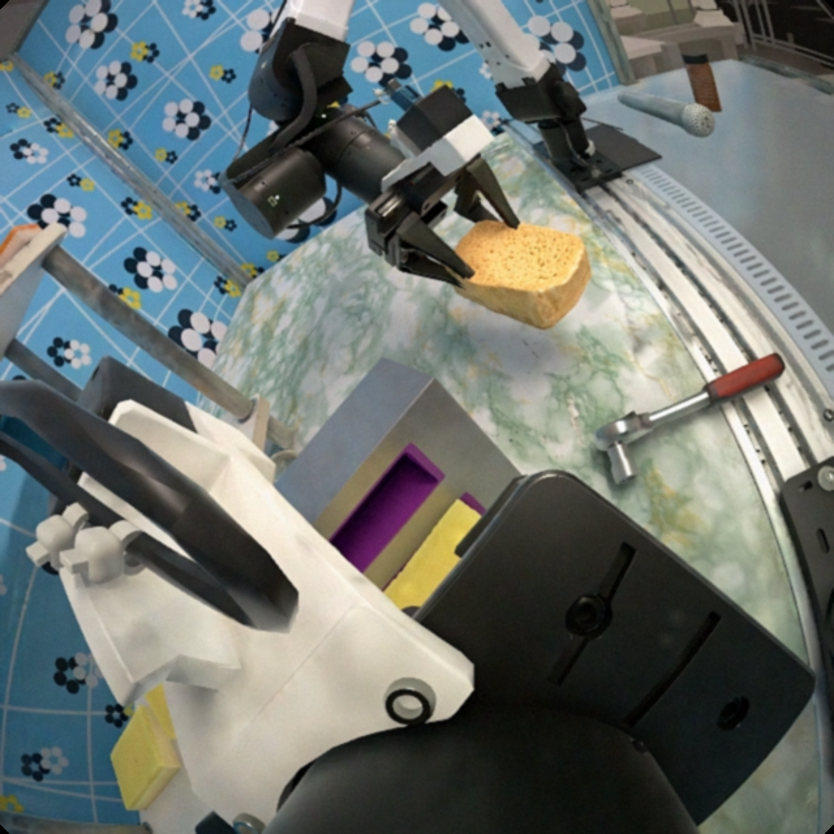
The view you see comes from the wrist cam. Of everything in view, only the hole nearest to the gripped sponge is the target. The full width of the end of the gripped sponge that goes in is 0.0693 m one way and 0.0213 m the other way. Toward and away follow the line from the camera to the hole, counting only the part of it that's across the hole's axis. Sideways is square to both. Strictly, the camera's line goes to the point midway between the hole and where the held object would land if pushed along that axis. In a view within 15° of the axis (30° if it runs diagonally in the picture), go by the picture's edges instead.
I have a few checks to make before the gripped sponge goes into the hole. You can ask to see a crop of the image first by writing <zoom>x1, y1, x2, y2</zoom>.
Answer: <zoom>280, 460, 510, 690</zoom>
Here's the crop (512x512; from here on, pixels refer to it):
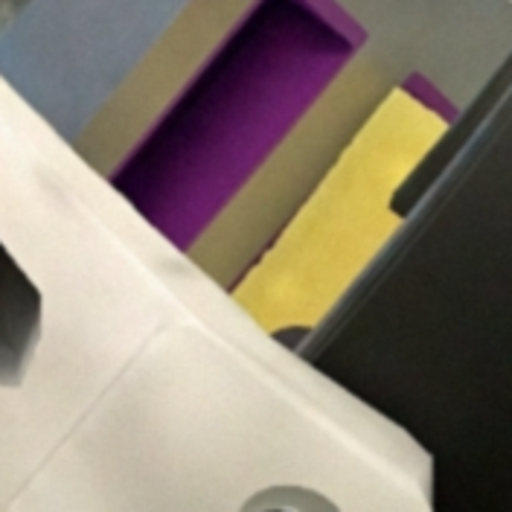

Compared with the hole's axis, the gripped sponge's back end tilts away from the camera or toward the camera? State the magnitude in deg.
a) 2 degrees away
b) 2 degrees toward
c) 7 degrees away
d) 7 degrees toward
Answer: b

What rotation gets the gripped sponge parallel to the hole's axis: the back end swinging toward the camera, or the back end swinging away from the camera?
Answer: Away

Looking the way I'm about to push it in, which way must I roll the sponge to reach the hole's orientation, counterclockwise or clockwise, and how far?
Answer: Clockwise, 3°.

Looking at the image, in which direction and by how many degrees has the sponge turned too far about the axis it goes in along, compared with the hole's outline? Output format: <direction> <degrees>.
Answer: counterclockwise 3

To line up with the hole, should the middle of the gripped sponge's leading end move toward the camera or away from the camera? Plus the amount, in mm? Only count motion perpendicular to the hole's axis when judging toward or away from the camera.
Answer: Away, 2.2 mm
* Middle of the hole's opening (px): [325, 240]
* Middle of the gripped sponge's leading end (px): [322, 236]
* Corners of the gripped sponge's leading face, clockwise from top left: [395, 84], [454, 127], [257, 366], [186, 340]
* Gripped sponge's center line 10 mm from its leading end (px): [345, 264]
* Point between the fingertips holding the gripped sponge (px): [455, 390]
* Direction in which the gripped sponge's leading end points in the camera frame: [-0.44, -0.26, 0.86]

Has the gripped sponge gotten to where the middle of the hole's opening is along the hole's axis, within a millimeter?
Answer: Yes
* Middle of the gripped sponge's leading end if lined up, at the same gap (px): [327, 242]
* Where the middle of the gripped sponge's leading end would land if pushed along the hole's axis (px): [321, 234]
